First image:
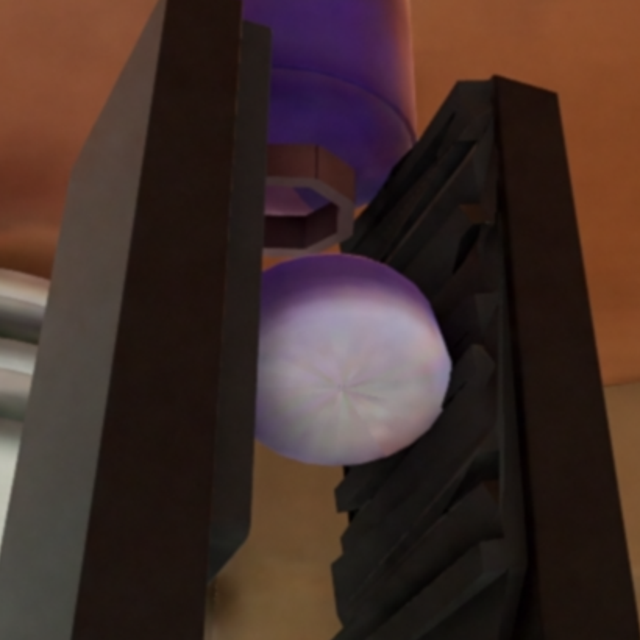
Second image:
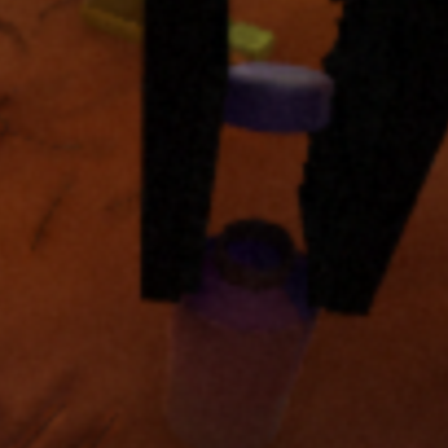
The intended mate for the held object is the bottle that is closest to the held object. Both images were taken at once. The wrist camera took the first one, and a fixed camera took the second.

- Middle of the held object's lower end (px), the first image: [327, 331]
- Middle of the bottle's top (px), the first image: [284, 218]
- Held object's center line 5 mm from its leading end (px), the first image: [336, 371]
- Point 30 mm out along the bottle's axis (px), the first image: [275, 532]
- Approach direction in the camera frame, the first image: [-0.03, -0.73, 0.69]
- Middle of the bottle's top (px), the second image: [256, 246]
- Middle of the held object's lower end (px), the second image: [270, 119]
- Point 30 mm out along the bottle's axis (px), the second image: [287, 102]
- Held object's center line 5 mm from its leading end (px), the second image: [274, 88]
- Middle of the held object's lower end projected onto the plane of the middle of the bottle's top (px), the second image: [253, 200]
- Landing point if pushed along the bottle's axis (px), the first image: [328, 152]

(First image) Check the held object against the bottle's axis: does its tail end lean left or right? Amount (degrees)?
Right, 8°

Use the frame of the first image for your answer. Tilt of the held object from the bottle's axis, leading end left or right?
Left

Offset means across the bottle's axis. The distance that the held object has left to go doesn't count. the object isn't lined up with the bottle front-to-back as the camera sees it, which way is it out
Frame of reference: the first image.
forward, toward the camera

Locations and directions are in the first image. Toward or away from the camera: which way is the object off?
Toward the camera

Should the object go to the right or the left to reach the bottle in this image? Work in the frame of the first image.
The left

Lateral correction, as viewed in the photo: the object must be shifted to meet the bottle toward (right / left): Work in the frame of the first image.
Left

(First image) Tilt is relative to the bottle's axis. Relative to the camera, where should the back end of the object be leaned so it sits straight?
Away from the camera

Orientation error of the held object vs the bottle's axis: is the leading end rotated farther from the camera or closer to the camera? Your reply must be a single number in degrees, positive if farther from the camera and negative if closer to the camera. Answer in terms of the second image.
-22
